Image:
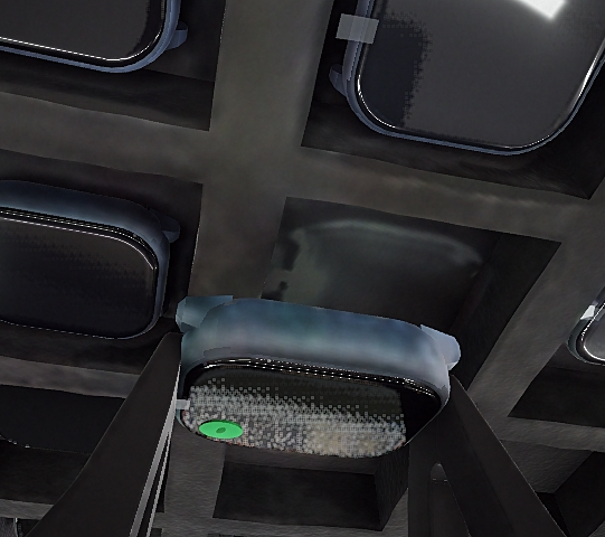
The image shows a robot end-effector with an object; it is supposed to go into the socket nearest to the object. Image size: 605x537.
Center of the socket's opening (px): (383, 321)
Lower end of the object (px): (306, 346)
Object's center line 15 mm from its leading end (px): (304, 423)
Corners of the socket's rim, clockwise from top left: (285, 192), (563, 241), (452, 412), (237, 386)
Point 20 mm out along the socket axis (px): (396, 391)
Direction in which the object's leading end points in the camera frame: [0.04, -0.80, 0.60]
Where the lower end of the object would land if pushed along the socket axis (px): (303, 276)
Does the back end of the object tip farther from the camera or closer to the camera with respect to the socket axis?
Farther
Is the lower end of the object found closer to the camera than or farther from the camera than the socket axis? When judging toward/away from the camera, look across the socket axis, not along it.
Closer
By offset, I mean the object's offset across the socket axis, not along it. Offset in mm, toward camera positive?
16.5 mm
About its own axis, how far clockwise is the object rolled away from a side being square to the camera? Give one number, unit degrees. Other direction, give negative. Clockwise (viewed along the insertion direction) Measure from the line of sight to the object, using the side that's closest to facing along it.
+12
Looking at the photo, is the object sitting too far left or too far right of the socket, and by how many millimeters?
Too far left, 16.2 mm
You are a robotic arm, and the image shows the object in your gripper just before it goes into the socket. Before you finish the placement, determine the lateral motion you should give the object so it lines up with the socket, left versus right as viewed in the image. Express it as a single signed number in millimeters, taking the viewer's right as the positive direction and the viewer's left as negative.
+16.2 mm
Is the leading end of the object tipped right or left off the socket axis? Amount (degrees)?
Right, 5 deg
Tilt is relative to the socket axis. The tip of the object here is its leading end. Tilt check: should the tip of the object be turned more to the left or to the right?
left
